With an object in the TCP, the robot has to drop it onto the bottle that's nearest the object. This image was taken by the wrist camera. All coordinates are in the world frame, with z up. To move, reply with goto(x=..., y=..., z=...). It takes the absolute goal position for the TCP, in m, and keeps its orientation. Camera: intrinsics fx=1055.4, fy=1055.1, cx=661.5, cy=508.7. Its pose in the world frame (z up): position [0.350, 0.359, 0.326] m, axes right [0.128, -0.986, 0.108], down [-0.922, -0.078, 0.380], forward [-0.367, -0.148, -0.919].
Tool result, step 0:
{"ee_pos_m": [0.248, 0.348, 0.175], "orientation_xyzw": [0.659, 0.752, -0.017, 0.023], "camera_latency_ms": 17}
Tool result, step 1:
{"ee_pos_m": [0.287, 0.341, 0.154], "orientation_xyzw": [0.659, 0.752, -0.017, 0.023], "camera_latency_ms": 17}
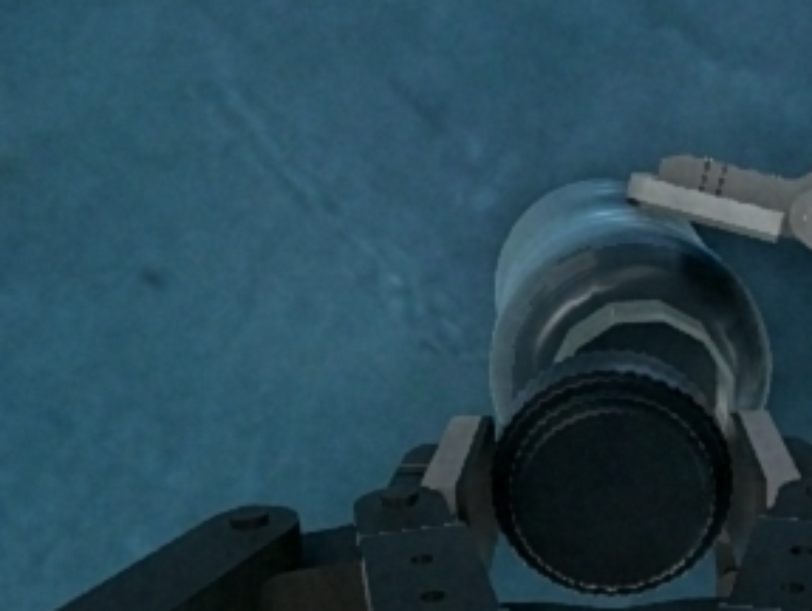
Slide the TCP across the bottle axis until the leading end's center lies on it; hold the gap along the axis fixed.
goto(x=0.295, y=0.335, z=0.154)

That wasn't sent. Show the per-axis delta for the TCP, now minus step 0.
[0.039, -0.007, -0.021]

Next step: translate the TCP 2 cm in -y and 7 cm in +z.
goto(x=0.287, y=0.321, z=0.224)

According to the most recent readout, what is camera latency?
17 ms
